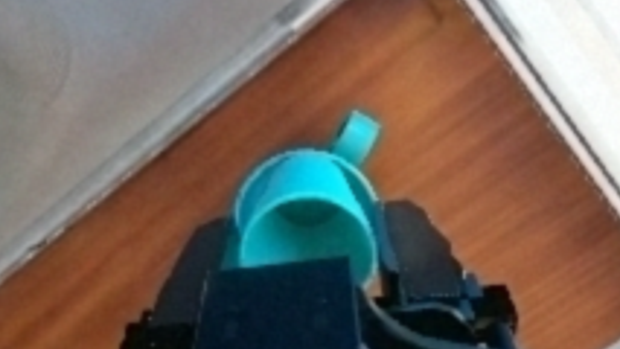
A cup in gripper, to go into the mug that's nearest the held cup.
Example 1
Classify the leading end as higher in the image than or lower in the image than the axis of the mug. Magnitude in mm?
Higher, 14.4 mm
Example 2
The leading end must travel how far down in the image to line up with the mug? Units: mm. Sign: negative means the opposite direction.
14.4
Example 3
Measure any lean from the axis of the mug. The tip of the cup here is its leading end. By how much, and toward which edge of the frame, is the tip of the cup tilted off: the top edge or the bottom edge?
12° toward the top edge
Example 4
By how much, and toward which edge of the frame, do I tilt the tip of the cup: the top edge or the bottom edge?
12° toward the bottom edge
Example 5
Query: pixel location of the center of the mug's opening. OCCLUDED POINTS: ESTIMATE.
[305, 224]
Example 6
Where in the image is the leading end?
[307, 191]
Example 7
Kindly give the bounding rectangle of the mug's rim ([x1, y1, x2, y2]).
[237, 155, 375, 290]
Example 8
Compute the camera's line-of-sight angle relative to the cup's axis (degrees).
22°
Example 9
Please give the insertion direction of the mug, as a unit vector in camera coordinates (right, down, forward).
[0.08, -0.24, 0.97]
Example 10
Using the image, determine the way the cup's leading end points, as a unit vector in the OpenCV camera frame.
[0.04, -0.44, 0.90]
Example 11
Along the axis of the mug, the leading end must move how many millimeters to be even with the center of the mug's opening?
Hard to tell from nearly end-on: probably 0 to 22 mm. A look from the side would help.
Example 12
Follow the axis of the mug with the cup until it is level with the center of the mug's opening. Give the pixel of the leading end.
[308, 188]
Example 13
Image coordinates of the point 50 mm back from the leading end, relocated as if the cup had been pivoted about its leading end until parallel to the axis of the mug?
[301, 219]
